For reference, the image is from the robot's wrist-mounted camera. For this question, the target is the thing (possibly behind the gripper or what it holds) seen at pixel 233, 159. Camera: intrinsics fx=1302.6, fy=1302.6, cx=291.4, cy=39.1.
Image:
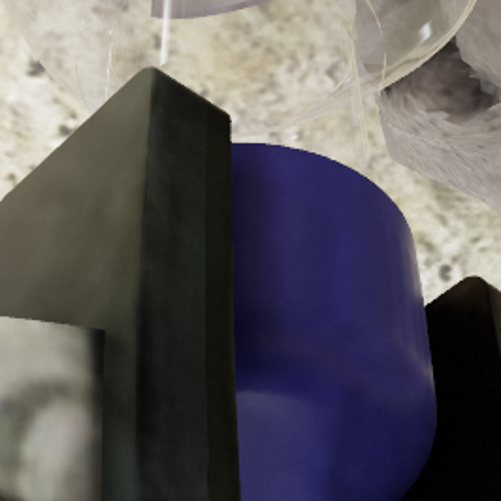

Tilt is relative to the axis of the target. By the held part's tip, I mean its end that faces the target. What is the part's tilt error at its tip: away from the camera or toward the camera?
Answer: The tip is off by 5° toward the camera.
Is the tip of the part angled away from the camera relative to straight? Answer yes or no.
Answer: no
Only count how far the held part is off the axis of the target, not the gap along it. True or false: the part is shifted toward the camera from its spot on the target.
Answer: False
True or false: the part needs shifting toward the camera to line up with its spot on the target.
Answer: True
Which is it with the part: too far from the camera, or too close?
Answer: Too far from the camera, 1.9 mm.
